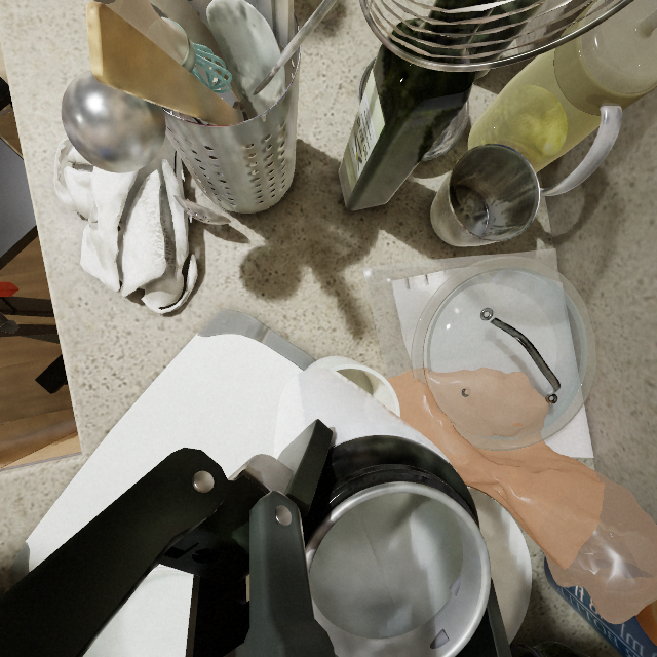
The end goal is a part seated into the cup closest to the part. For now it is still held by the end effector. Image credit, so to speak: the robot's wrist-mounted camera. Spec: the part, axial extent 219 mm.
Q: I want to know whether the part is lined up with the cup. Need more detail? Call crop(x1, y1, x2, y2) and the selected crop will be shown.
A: crop(140, 260, 510, 630)
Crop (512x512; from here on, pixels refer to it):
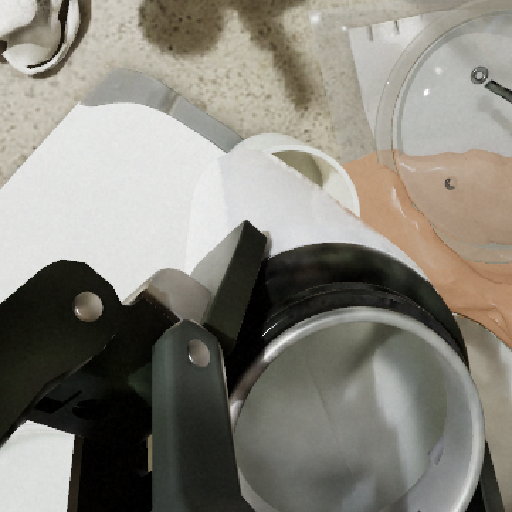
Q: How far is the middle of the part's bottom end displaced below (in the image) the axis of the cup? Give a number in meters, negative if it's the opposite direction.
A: -0.0098
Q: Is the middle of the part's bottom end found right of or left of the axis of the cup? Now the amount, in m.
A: left, 0.0286 m
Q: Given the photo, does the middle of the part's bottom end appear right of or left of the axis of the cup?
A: left
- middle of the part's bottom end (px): [247, 203]
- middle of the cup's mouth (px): [290, 216]
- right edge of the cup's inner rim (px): [355, 214]
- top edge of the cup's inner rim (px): [290, 150]
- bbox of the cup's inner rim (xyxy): [225, 151, 354, 281]
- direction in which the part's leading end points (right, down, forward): [-0.13, 0.00, 0.99]
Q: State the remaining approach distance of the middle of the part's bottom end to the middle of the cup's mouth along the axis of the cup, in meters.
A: Unclear from this far: roughly 0.0000 to 0.0210 m. A closer look would settle it.
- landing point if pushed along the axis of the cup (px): [247, 202]
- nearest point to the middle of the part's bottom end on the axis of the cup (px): [292, 217]
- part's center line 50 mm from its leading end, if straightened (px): [255, 223]
